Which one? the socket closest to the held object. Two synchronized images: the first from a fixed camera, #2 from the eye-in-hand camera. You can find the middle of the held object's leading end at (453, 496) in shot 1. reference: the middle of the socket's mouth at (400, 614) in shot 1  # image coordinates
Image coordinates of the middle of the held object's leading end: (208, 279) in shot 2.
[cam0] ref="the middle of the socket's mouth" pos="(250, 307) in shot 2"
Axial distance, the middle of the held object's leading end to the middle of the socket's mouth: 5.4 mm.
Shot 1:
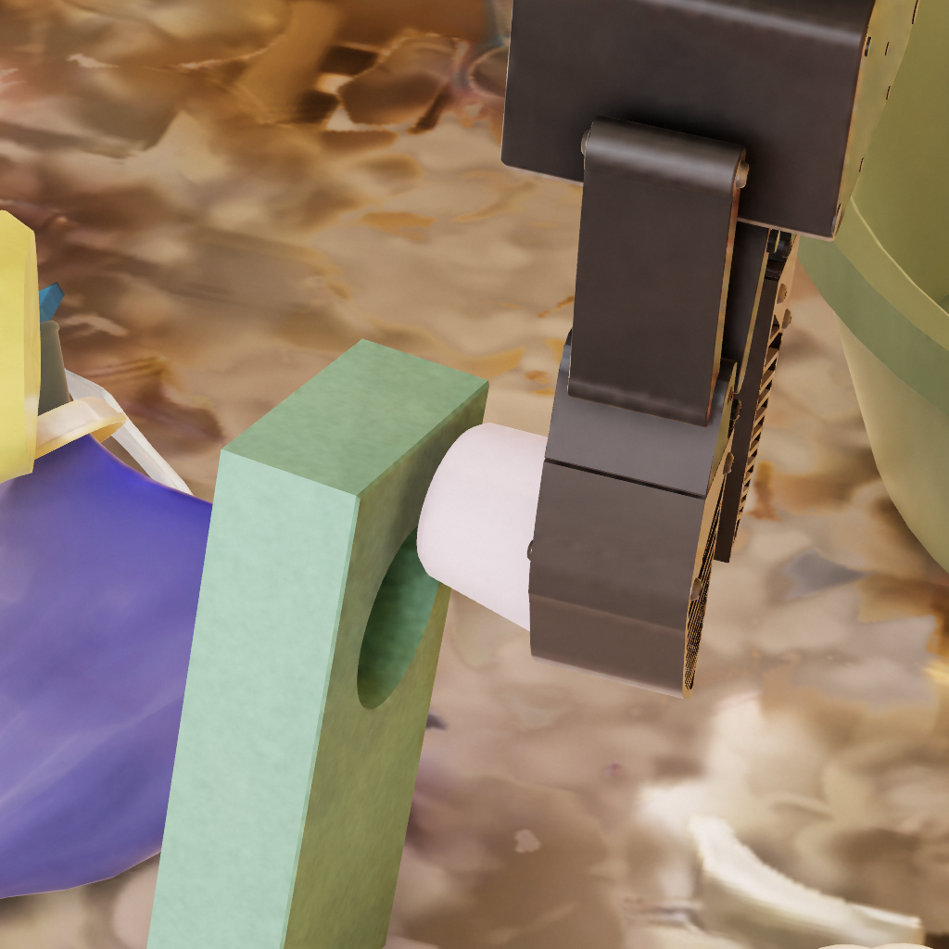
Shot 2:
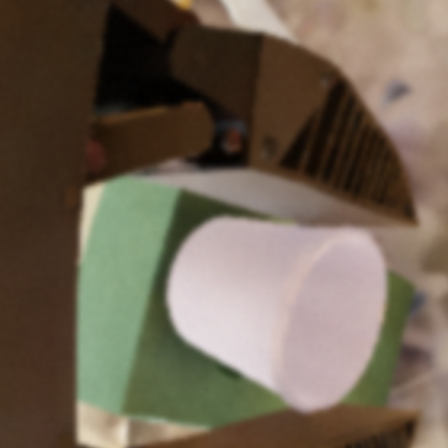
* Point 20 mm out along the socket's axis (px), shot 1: (498, 648)
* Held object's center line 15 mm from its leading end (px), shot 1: (525, 525)
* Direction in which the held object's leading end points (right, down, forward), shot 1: [-0.87, -0.34, 0.34]
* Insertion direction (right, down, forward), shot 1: [-0.91, -0.31, 0.28]
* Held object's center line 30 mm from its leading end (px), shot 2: (308, 313)
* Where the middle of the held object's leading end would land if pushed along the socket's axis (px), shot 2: (192, 276)
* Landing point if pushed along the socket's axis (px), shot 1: (427, 487)
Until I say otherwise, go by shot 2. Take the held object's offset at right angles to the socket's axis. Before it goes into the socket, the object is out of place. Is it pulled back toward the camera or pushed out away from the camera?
Pulled back
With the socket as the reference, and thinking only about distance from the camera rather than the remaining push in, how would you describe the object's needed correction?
Further from the camera
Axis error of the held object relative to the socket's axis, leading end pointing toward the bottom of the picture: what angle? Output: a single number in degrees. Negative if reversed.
-4.7
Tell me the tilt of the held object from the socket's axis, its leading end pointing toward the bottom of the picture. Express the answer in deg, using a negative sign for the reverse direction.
-4.7
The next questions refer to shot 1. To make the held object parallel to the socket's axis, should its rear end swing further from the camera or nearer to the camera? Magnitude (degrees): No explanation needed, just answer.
Further, 3.9 degrees
